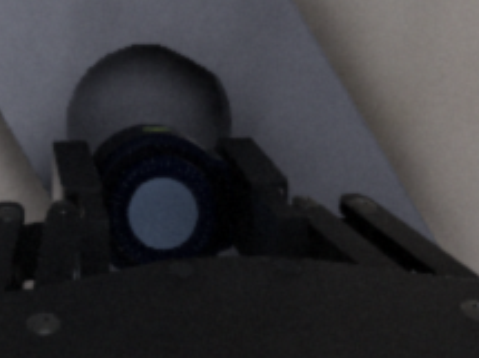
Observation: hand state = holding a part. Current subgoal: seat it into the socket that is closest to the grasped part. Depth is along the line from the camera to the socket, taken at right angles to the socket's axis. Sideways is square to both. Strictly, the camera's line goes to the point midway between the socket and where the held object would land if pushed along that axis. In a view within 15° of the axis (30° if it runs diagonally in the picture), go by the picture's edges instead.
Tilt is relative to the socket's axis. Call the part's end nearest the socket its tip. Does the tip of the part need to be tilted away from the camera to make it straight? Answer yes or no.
no
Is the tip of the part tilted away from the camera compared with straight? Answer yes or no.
yes
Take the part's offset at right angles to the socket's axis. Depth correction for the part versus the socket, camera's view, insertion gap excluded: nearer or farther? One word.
nearer
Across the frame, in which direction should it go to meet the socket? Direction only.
right
